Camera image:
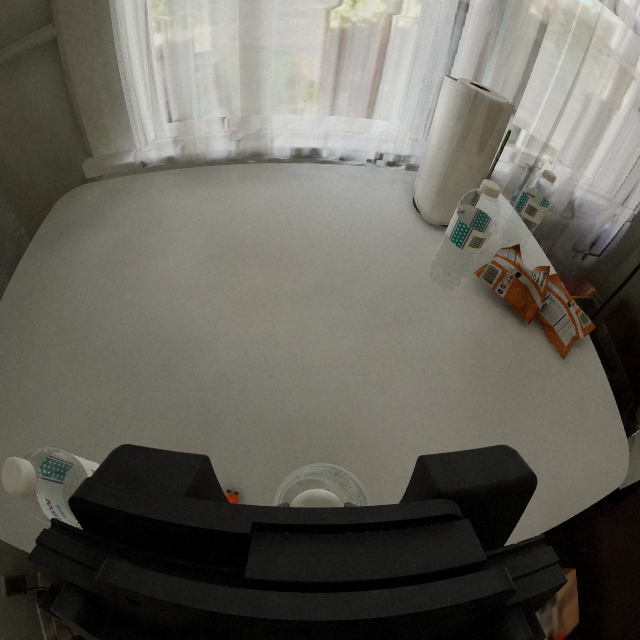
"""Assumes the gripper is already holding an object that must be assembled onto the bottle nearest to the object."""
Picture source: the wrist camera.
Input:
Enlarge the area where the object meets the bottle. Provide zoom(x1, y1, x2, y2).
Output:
zoom(250, 450, 380, 580)
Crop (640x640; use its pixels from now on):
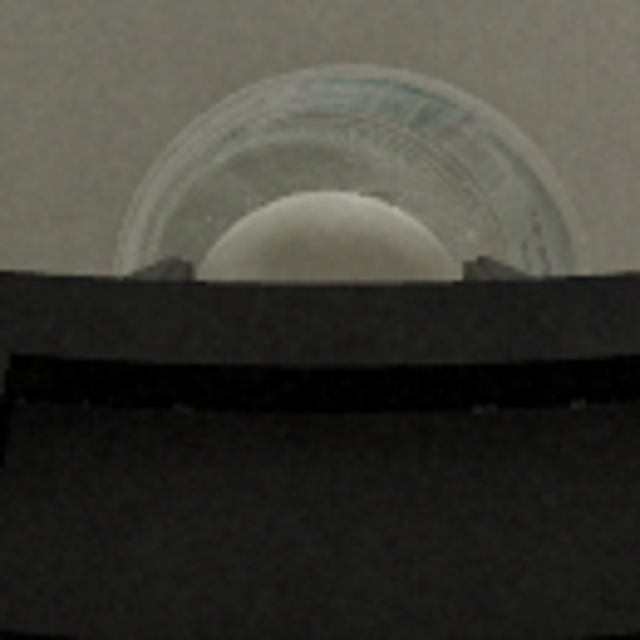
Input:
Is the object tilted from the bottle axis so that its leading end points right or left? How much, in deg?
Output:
Unclear from this view: probably between 22 deg left and 16 deg right. A closer look or another angle would help.
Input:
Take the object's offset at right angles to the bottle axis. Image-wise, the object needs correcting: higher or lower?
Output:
Higher
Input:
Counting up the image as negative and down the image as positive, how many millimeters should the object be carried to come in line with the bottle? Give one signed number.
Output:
-2.9 mm
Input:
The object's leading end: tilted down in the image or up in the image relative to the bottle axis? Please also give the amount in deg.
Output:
Hard to tell from this view: probably between 38 deg up and 0 deg. I'd look again from closer, or from another side.
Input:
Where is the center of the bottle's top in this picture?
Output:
(392, 294)
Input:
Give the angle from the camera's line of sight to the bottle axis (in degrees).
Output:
7
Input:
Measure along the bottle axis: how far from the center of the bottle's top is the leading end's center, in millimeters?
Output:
Can't tell exactly from nearly end-on: probably 0 to 10 mm. A side view would settle it.
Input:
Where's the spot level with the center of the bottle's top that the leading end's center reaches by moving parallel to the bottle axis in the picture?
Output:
(325, 320)
